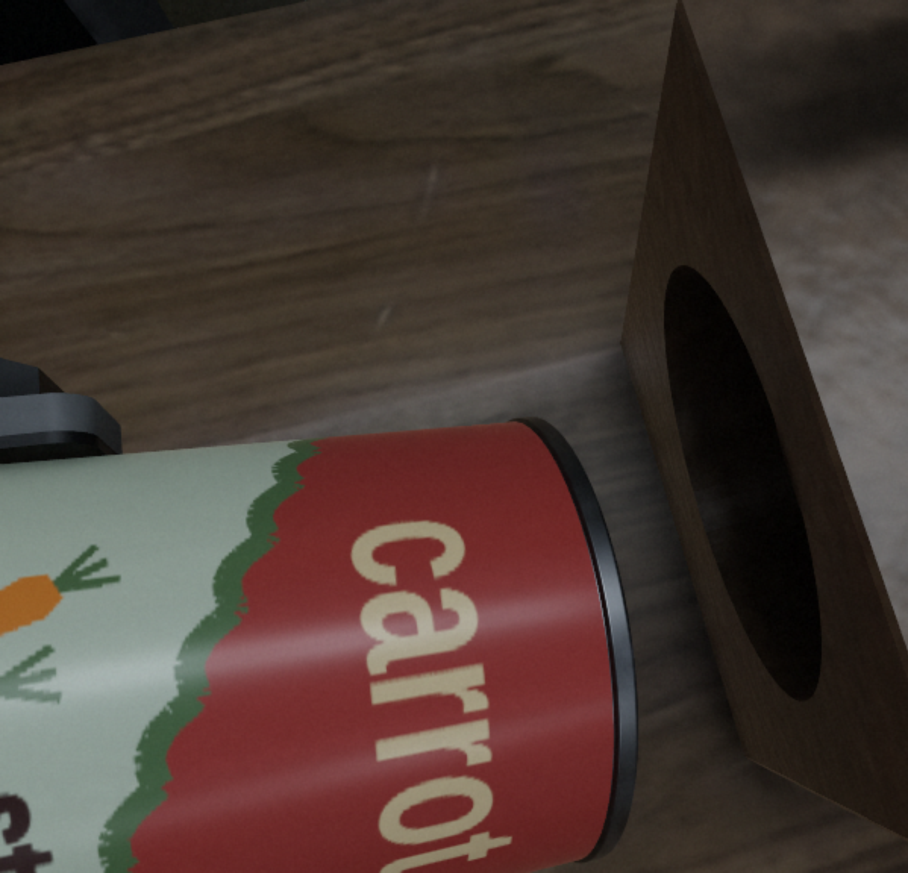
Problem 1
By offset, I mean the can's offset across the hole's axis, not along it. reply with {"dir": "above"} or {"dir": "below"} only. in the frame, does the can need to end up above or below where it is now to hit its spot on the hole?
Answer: {"dir": "above"}

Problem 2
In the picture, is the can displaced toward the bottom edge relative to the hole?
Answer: Yes

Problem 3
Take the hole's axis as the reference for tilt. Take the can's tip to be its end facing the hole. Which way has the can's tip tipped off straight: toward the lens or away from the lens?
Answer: Away from the lens, by 17°.

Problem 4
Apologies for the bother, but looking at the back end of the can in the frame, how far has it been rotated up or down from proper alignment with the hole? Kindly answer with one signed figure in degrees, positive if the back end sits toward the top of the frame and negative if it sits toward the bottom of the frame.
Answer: +7°

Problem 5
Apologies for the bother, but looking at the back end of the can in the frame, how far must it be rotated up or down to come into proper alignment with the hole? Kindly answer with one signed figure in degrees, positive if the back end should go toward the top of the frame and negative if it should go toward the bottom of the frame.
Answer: -7°

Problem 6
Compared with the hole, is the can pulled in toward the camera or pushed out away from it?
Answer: Pushed out

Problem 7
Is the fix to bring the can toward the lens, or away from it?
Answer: Toward the lens, 5.1 mm.

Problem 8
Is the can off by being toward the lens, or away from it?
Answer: Away from the lens, 5.1 mm.
